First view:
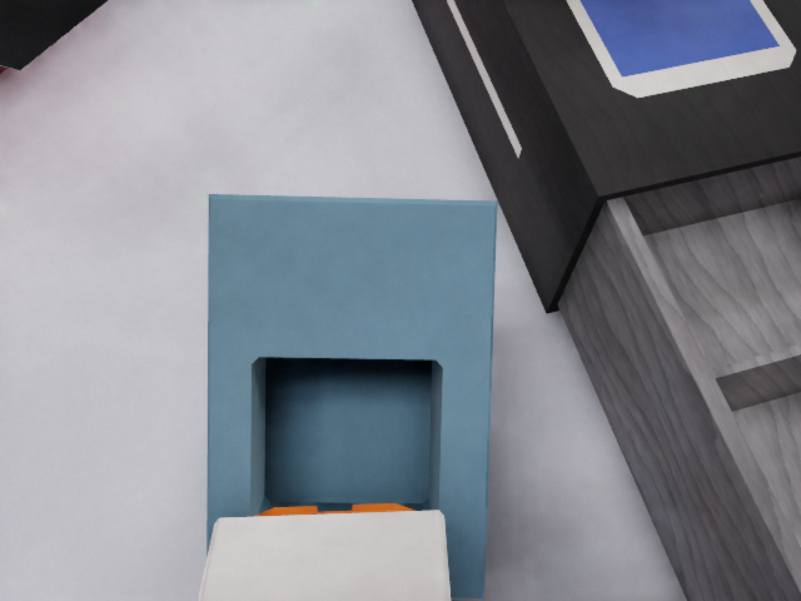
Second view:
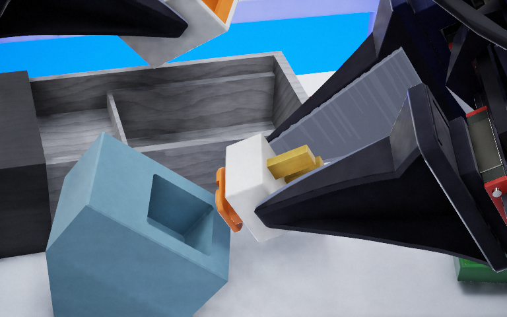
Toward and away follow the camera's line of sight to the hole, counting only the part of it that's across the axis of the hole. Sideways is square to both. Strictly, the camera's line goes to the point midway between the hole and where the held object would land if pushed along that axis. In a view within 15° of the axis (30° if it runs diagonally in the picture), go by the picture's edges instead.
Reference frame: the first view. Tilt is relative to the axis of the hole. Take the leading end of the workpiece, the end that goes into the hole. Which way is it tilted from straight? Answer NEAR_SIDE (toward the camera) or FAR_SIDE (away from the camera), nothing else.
NEAR_SIDE
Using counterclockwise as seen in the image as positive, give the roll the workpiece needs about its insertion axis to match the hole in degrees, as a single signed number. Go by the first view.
-4
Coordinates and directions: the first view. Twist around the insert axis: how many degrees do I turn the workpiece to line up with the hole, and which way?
4°, clockwise
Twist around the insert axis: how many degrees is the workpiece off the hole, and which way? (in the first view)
4°, counterclockwise
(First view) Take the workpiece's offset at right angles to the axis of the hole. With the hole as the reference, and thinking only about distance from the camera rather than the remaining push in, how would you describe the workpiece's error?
Further from the camera than the target
